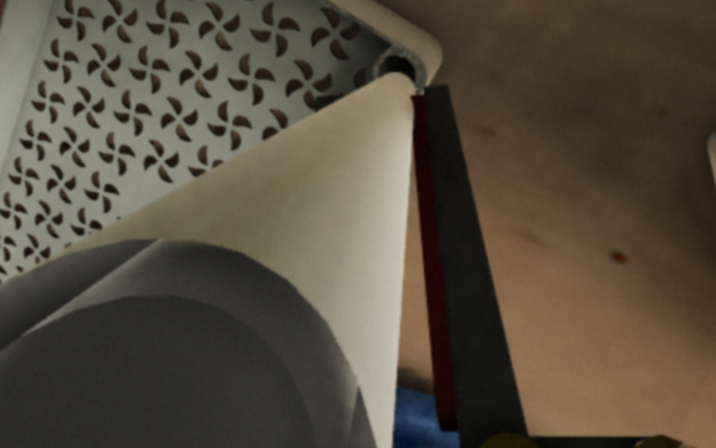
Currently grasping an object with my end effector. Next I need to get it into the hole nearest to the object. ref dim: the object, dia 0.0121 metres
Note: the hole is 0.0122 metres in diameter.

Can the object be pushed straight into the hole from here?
Not yet. Tilt the object's tail end 13° left and 15° toward the bottom of the picture, pivoting on its leading end. Shift the object 0.003 m left and 0.002 m toward the top of the picture. Then push it straight in.
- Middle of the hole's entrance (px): (396, 74)
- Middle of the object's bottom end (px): (395, 91)
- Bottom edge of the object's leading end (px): (394, 111)
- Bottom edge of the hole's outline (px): (395, 92)
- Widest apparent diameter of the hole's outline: 38 px
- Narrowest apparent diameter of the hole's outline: 35 px
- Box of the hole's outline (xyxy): [378, 55, 415, 92]
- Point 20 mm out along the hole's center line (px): (377, 92)
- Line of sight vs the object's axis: 4°
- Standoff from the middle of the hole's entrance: 0.010 m
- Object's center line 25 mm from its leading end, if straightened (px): (369, 118)
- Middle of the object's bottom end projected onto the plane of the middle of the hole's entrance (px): (404, 82)
